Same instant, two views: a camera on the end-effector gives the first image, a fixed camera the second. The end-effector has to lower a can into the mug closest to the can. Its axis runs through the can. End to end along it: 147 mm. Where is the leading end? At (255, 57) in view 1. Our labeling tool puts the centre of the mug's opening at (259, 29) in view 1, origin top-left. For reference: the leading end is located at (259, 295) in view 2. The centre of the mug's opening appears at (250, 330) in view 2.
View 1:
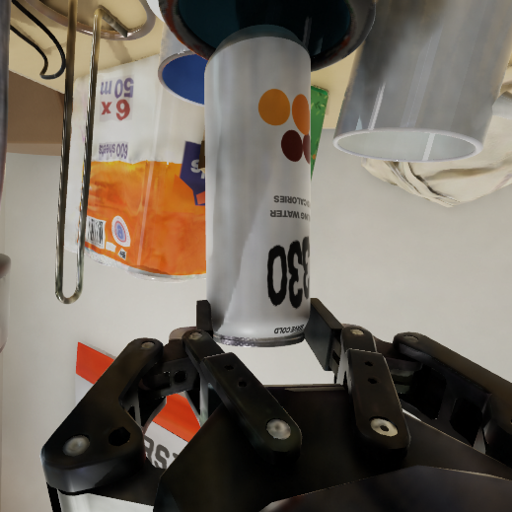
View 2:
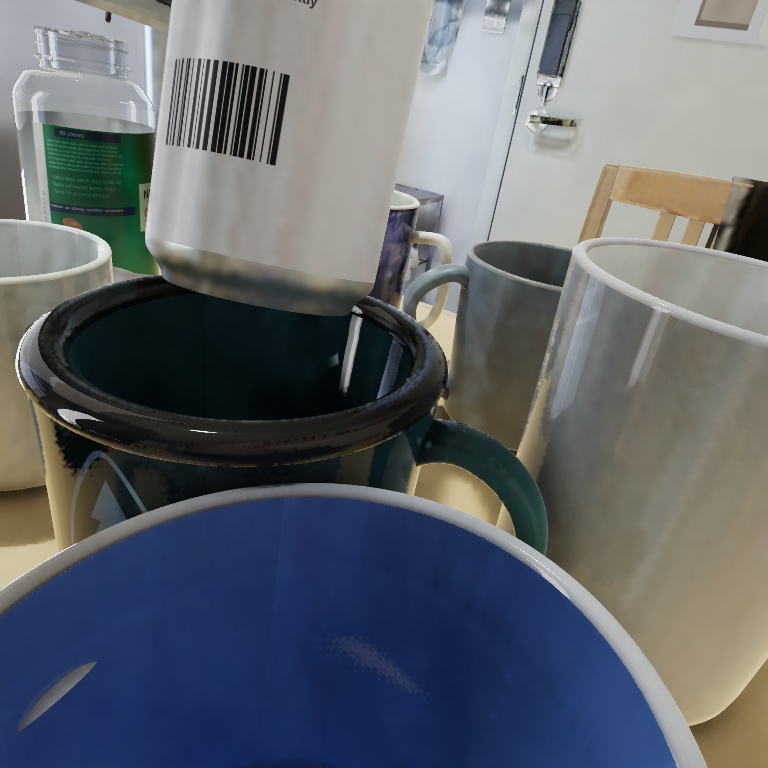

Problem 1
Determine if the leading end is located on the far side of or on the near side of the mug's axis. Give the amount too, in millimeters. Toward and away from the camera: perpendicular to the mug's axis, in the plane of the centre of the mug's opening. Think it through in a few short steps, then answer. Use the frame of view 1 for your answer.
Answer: View 1: leading end at (255, 57), mug at (259, 29)
View 2: leading end at (259, 295), mug at (250, 330)
Let g be the gap along the axis, d the offset away from view 1's camera, and s the offset to the right in view 1
s ≈ 0.6 mm
In view 1 it looks 11.5 mm out along the axis: 0.9 g + 0.45 d = 11.5
In view 2 it looks 8.8 mm out along the axis: 0.92 g - 0.38 d + 0.13 s = 8.8
Solving: g = 11.0 mm, d = 3.6 mm
Final answer: far side, 3.6 mm
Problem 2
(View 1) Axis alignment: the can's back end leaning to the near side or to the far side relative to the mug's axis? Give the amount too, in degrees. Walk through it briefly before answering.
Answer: If it were straight, the can would be seen about 67° from end-on
It's seen about 56° from end-on
Its back end leans 67 - 56 = 11° to the near side, so its leading end points to the far side
Final answer: near side, 11°
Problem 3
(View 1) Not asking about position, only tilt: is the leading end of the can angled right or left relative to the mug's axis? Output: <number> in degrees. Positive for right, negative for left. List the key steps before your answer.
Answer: Leading end at (255, 57)
50 mm back along its center line: (257, 154)
If it were straight, that would be at (239, 158)
The difference has a component of 17.1 px right
At about 1.85 px/mm, that's 17.1 / 1.85 = 9.2 mm
Its back end leans asin(9.2 / 50) = 11° that way, so its leading end points left
Final answer: -11
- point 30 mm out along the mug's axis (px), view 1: (248, 94)
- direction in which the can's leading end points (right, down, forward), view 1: [-0.02, -1.00, -0.02]
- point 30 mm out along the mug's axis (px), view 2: (256, 212)
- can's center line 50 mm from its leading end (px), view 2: (296, 77)
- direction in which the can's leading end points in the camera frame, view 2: [-0.21, 0.95, 0.21]
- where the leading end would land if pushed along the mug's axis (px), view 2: (257, 336)
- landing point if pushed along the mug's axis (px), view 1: (259, 34)
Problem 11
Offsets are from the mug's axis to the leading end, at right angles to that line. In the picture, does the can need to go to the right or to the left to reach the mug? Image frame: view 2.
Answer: It needs to go to the left.
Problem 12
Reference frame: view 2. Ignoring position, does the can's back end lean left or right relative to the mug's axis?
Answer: right
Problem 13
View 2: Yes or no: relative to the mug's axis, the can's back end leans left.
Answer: no
